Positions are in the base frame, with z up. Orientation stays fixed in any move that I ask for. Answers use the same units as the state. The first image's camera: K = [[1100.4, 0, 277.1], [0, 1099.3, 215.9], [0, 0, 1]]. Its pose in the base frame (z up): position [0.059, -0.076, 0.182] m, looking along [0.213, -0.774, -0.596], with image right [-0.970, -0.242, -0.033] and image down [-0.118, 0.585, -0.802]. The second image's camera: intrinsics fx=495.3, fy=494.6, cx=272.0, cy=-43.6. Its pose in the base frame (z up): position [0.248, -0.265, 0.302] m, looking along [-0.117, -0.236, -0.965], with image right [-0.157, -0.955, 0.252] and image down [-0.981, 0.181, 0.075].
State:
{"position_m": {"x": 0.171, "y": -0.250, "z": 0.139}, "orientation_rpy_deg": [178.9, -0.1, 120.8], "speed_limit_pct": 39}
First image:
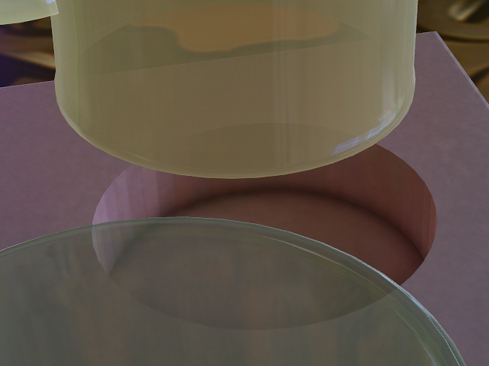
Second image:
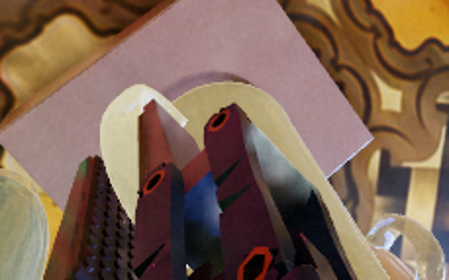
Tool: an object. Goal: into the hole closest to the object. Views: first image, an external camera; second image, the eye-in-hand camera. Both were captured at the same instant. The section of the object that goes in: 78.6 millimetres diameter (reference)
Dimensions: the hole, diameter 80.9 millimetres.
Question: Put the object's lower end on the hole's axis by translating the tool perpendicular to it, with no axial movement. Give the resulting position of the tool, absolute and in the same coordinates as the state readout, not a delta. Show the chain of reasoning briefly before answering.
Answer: Now at {"x": 0.171, "y": -0.250, "z": 0.139}
Move by {"x": -0.006, "y": 0.003, "z": 0.000}
x: 0.171 - 0.006 = 0.165
y: -0.250 + 0.003 = -0.247
z: 0.139 + 0.000 = 0.139
=> {"x": 0.165, "y": -0.247, "z": 0.139}
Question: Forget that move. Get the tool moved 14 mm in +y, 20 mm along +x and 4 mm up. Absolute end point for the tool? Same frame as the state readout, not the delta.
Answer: {"x": 0.191, "y": -0.236, "z": 0.143}
